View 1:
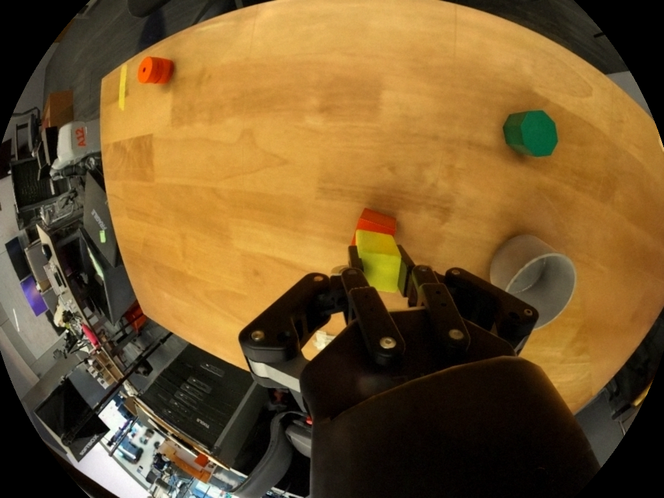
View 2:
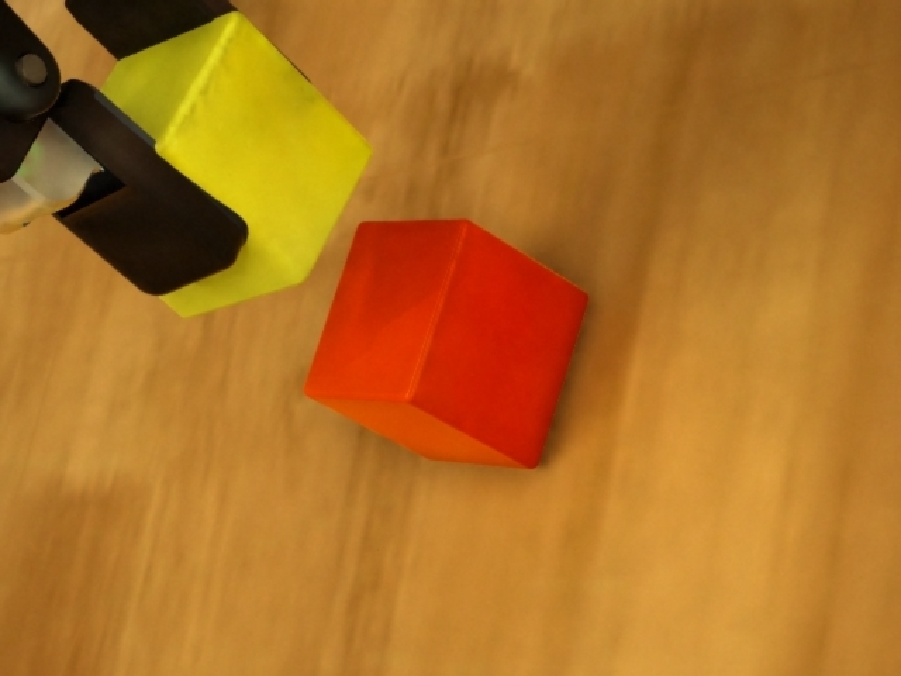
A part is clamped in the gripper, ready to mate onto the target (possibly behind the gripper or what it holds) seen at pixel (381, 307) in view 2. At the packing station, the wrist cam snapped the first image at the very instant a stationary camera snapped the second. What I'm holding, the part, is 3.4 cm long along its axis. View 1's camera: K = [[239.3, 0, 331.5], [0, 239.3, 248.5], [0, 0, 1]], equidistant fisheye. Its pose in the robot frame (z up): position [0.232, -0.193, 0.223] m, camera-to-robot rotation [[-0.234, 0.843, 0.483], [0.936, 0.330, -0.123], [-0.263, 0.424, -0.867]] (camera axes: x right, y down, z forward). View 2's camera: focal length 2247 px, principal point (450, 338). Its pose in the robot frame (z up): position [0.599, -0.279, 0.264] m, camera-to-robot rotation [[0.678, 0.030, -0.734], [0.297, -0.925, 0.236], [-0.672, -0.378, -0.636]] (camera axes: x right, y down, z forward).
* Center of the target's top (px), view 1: (372, 238)
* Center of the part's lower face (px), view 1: (373, 248)
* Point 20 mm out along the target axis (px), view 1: (369, 248)
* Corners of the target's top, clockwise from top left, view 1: (359, 217), (396, 230), (385, 258), (350, 246)
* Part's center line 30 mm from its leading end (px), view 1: (379, 269)
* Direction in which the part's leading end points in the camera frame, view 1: [0.02, -0.47, 0.88]
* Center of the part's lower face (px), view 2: (279, 235)
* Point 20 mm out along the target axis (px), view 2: (296, 259)
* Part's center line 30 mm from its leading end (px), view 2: (155, 116)
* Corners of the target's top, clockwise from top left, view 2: (356, 218), (468, 217), (408, 403), (297, 394)
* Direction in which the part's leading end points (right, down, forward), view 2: [0.60, 0.59, 0.54]
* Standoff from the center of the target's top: 23.3 mm
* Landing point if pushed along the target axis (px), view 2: (378, 291)
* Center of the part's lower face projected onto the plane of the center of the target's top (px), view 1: (376, 237)
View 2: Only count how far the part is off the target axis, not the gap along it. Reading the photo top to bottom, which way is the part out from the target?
Toward the top
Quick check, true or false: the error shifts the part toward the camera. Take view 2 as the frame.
False
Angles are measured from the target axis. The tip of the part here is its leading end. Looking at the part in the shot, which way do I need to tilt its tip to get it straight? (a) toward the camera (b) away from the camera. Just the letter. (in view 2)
b
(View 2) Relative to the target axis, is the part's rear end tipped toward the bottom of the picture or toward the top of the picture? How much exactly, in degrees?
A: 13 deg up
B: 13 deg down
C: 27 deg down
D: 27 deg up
A
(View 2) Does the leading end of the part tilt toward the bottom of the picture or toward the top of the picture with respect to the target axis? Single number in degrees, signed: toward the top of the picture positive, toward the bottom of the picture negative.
-13
